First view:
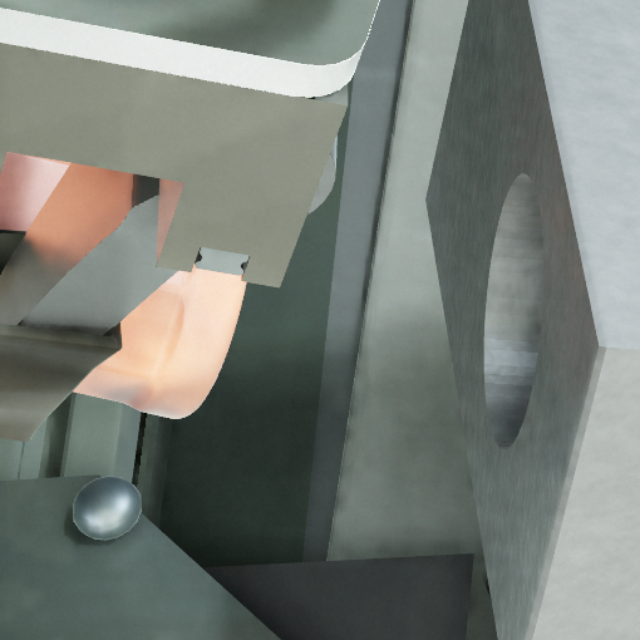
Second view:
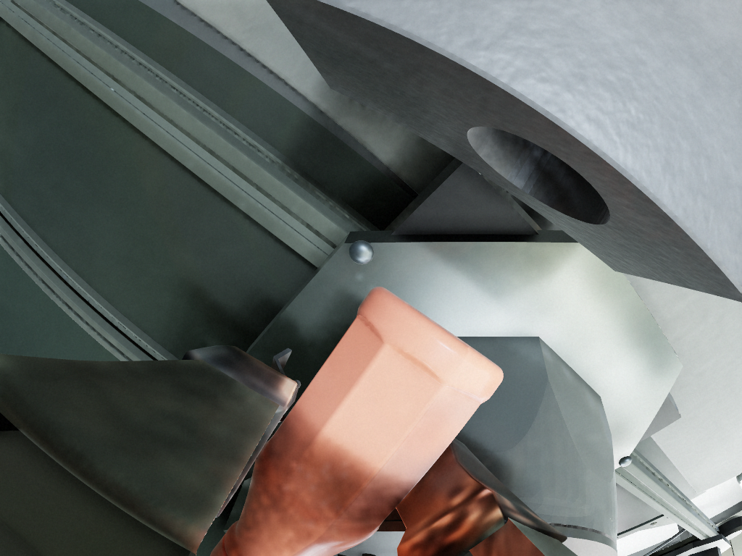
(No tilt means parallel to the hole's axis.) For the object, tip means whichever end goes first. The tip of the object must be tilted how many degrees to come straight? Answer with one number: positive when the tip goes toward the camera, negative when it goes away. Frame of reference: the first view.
+5°
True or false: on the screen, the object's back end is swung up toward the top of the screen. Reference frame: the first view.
True
